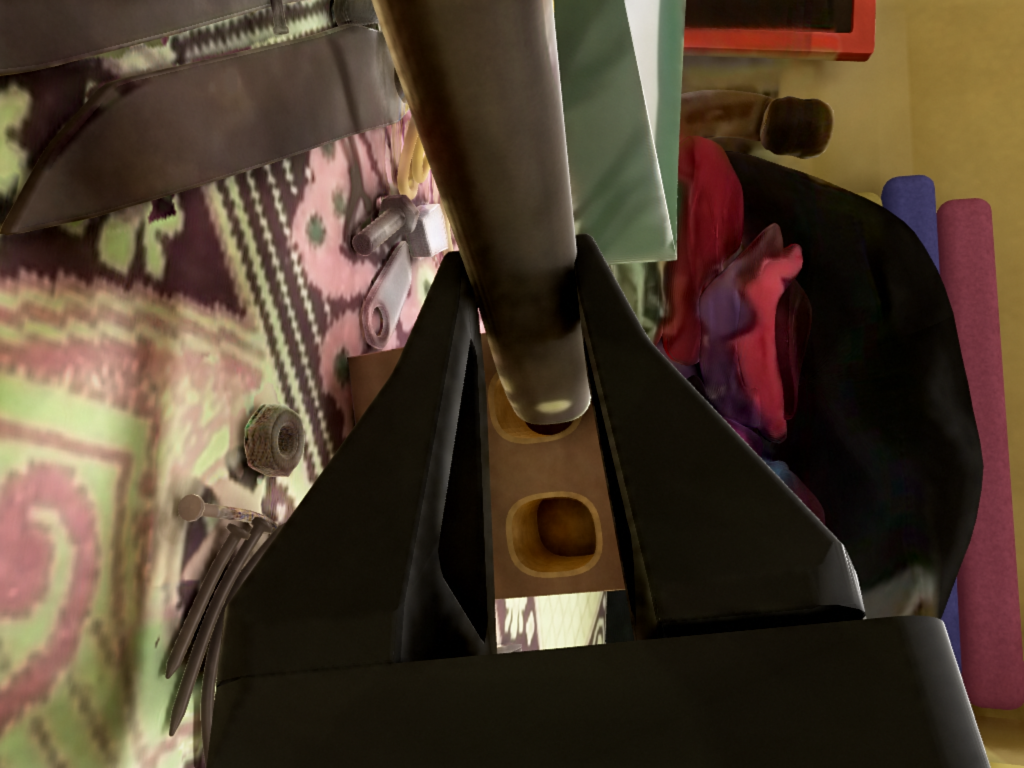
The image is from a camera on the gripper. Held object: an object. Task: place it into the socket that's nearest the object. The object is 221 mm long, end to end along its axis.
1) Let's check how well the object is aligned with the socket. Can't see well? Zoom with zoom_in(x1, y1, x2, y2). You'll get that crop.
zoom_in(370, 240, 660, 530)
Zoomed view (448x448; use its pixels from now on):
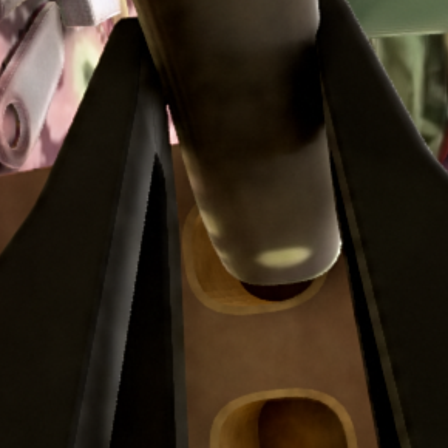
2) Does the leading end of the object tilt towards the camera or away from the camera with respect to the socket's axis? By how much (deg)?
away, 10 degrees
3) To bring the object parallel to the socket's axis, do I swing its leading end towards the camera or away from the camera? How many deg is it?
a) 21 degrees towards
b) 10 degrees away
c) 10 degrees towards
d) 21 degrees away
c
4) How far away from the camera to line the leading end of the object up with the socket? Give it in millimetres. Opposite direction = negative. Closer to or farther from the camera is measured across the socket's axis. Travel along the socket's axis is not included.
5
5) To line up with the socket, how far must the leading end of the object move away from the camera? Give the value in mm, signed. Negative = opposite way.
5
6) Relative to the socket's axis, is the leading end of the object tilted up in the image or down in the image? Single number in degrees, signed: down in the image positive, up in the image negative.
19
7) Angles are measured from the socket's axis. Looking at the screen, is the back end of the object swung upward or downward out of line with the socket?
upward
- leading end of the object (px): (279,238)
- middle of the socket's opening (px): (254,248)
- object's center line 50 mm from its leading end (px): (247,92)
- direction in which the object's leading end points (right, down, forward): [0.12, 0.35, 0.93]
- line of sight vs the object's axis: 20 degrees
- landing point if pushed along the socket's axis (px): (284,238)
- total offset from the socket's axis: 5 mm
